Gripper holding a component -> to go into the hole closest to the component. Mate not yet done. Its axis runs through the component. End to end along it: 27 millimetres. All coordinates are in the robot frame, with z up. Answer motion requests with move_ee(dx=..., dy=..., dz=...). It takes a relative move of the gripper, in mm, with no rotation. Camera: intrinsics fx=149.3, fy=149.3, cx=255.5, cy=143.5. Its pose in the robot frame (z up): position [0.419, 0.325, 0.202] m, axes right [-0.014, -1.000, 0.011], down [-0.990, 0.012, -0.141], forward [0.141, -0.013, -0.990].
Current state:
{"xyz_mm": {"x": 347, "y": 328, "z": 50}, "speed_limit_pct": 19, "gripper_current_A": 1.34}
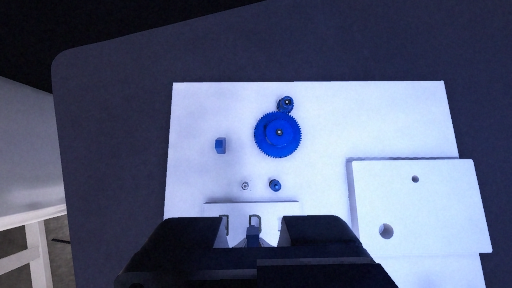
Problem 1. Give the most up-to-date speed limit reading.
19%
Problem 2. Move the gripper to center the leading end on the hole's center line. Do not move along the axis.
move_ee(dx=2, dy=-3, dz=0)
